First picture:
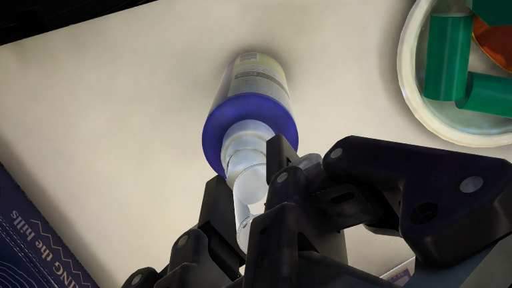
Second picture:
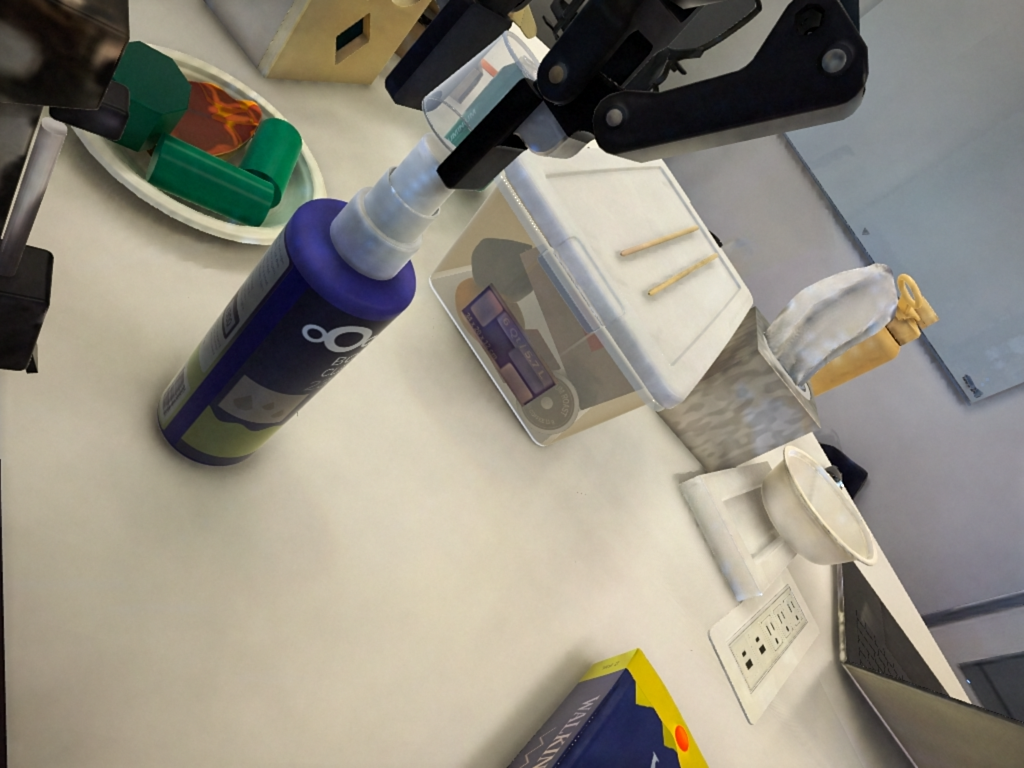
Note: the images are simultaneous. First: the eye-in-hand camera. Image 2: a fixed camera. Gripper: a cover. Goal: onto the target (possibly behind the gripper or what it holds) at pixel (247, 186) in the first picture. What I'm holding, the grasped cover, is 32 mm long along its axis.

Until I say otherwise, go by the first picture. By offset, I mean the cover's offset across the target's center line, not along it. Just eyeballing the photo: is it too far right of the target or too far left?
It's too far right.

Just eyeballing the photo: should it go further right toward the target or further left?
It should go further left.

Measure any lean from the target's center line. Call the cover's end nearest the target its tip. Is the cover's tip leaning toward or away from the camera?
It's leaning toward the camera.

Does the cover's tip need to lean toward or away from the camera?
It needs to lean away from the camera.
